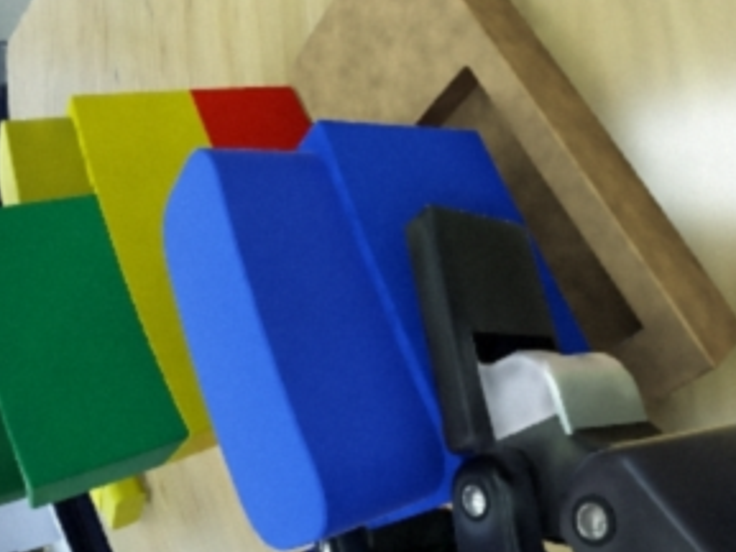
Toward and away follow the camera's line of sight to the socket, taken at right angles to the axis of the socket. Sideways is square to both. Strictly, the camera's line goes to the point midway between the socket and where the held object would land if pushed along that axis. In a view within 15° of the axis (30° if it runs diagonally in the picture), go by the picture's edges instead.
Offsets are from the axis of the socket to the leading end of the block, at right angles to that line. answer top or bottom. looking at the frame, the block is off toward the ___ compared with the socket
bottom
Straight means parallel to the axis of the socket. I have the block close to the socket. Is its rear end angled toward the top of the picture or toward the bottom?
Top
